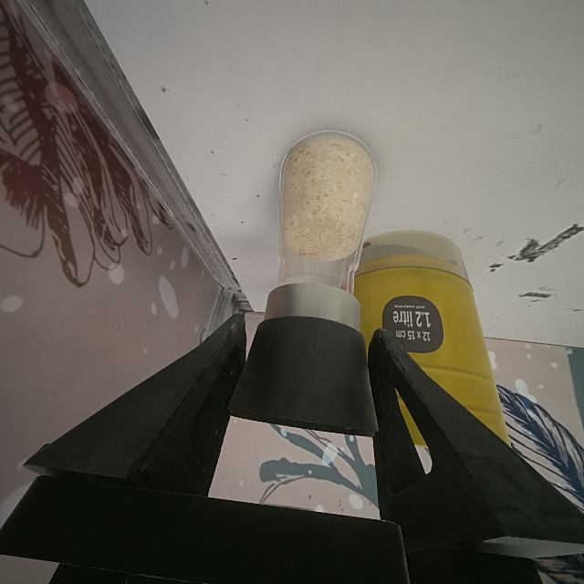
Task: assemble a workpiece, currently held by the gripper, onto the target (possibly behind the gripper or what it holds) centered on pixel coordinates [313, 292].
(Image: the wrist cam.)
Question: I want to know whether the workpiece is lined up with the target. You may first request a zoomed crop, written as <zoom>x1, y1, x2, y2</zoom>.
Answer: <zoom>170, 210, 440, 480</zoom>
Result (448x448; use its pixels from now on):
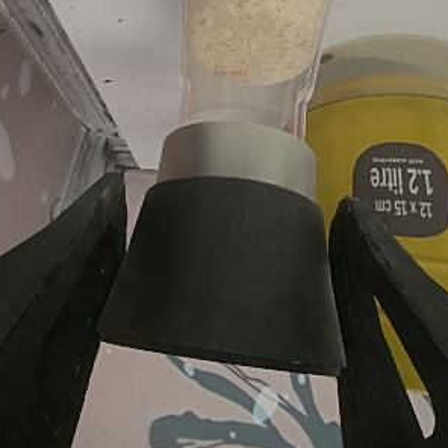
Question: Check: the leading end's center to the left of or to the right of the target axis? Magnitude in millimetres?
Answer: 0.4 mm right
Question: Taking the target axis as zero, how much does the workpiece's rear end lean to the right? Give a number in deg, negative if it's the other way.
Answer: 1
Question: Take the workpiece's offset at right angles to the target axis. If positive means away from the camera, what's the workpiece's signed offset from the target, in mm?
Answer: +1.8 mm
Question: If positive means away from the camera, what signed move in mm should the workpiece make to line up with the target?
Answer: -1.8 mm
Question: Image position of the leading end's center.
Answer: (237, 156)
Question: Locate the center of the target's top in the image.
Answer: (238, 136)
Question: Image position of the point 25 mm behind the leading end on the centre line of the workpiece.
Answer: (229, 236)
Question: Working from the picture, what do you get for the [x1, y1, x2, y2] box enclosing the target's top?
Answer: [175, 103, 304, 162]
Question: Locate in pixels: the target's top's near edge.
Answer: (242, 104)
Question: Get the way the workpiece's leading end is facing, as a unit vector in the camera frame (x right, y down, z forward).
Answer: [0.13, -0.90, 0.42]
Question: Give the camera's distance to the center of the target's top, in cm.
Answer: 13.4 cm
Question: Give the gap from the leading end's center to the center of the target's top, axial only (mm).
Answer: 5.8
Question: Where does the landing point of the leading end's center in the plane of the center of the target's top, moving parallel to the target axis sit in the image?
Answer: (239, 139)
